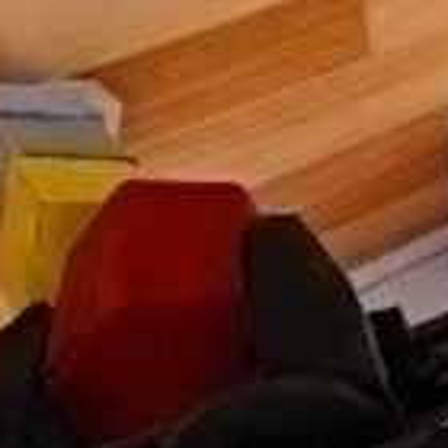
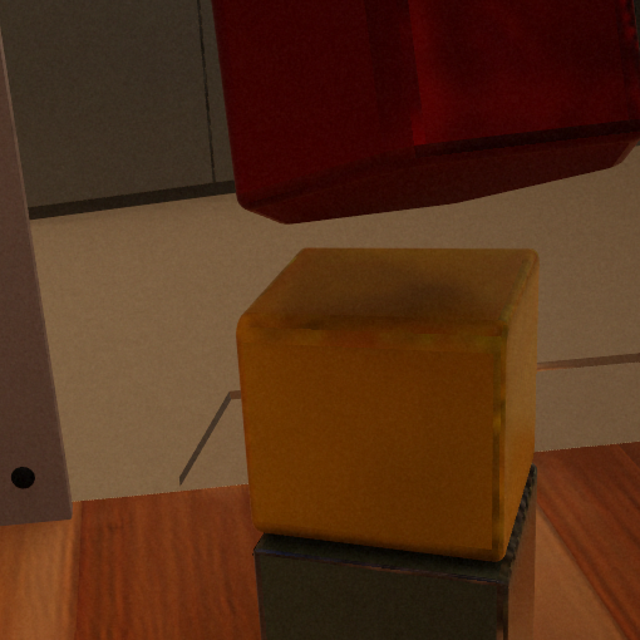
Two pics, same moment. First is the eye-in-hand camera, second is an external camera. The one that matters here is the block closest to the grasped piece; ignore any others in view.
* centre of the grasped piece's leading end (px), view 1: (178, 264)
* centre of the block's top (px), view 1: (97, 270)
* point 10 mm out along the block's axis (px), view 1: (112, 290)
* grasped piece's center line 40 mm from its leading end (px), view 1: (175, 394)
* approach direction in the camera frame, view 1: [-0.31, -0.16, 0.94]
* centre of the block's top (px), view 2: (389, 280)
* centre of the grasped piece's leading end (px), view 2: (435, 188)
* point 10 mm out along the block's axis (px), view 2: (387, 197)
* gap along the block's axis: 14 mm
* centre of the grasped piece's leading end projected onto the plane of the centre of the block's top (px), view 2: (437, 314)
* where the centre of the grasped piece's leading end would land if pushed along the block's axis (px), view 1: (153, 237)
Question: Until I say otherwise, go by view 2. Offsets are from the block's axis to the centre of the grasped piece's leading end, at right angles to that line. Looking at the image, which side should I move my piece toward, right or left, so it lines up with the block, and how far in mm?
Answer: Left, 5 mm
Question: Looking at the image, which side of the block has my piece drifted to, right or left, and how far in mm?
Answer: Right, 5 mm
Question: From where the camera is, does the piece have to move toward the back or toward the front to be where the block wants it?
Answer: back
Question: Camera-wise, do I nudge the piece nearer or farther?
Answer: farther
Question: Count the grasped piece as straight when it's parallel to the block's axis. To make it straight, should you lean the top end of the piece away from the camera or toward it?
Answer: toward
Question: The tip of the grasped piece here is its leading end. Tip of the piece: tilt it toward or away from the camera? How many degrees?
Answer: Away, 22°
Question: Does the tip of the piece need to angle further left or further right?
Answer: Further left
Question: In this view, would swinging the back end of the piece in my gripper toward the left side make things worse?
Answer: Yes
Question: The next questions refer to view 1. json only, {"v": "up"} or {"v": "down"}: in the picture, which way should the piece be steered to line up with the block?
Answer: {"v": "down"}
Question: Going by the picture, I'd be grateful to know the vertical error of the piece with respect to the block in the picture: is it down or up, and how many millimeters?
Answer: Up, 6 mm
